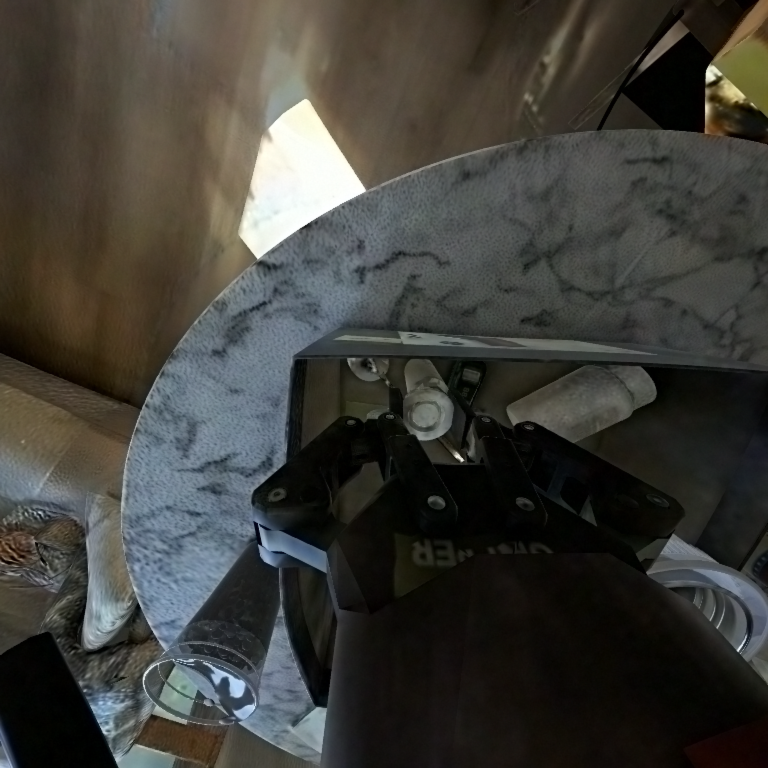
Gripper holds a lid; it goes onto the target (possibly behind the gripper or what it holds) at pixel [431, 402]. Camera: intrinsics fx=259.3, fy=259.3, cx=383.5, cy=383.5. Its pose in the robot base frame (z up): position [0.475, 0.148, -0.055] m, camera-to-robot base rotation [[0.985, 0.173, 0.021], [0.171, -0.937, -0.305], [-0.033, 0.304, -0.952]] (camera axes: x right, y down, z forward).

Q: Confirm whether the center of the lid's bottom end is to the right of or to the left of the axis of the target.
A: Left

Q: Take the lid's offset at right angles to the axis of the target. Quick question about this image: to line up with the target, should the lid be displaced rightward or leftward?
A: It should be displaced rightward.

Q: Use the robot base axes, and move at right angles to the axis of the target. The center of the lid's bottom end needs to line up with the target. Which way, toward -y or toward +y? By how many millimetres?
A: 3.4 mm +y

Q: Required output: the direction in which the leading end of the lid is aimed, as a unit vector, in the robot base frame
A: [-0.06, 0.07, -1.00]

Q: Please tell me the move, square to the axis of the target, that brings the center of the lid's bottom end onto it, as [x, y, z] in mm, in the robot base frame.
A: [4.8, 3.4, 0.0]

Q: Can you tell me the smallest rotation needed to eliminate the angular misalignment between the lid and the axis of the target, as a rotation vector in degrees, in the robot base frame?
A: [-4, -3, 0]

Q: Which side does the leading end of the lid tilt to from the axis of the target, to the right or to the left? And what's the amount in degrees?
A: 1° left

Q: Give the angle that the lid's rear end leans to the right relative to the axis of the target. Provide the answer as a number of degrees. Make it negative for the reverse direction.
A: 1

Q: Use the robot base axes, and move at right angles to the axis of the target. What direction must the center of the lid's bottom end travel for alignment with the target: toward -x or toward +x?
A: +x
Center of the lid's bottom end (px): (422, 406)
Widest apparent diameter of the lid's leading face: 44 px
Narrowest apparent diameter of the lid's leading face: 39 px
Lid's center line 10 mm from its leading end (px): (425, 414)
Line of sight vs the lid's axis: 29°
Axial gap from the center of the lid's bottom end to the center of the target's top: 1.8 mm
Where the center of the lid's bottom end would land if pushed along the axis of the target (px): (422, 405)
